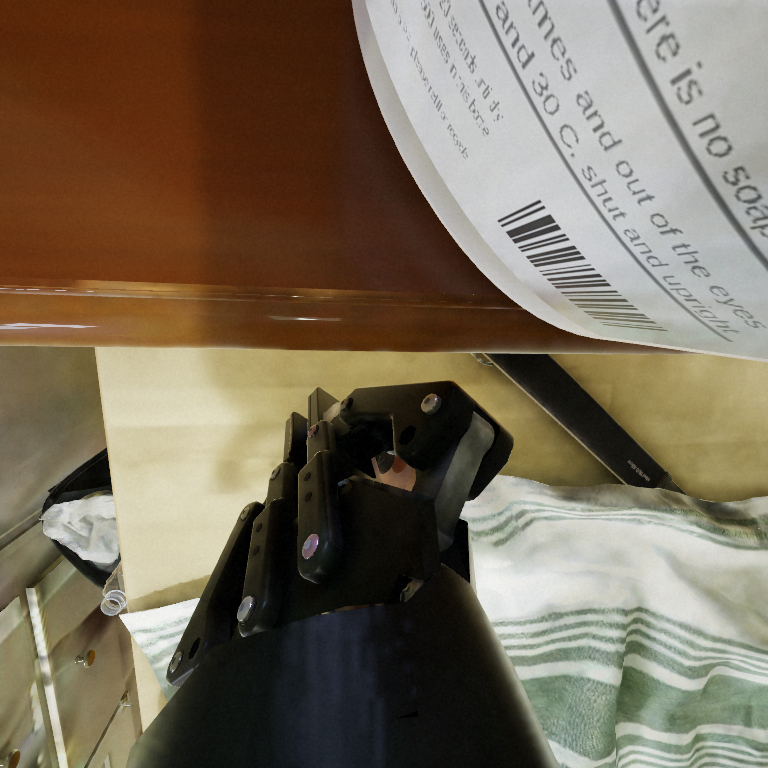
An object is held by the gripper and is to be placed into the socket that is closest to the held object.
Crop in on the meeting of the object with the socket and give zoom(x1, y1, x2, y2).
zoom(340, 420, 440, 520)
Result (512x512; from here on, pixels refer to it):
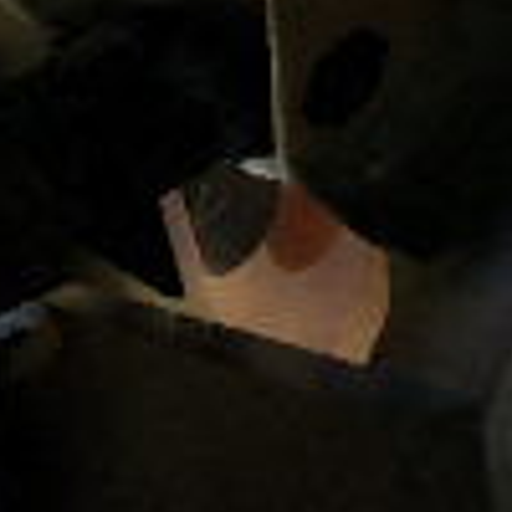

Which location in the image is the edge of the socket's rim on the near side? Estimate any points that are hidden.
(346, 214)

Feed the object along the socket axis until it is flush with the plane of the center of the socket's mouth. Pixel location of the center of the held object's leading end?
(277, 235)

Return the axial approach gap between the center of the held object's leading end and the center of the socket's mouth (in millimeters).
3.9 mm

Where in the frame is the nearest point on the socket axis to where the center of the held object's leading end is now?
(278, 190)

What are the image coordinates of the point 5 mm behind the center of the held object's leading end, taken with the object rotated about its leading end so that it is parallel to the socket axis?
(209, 211)

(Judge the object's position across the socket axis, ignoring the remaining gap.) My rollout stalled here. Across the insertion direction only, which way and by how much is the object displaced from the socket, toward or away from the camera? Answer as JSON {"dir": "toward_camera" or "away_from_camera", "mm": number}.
{"dir": "away_from_camera", "mm": 3.6}

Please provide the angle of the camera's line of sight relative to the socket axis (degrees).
57.3°

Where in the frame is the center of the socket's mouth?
(307, 201)

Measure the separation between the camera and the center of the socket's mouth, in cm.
21.3 cm

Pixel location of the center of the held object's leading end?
(247, 225)
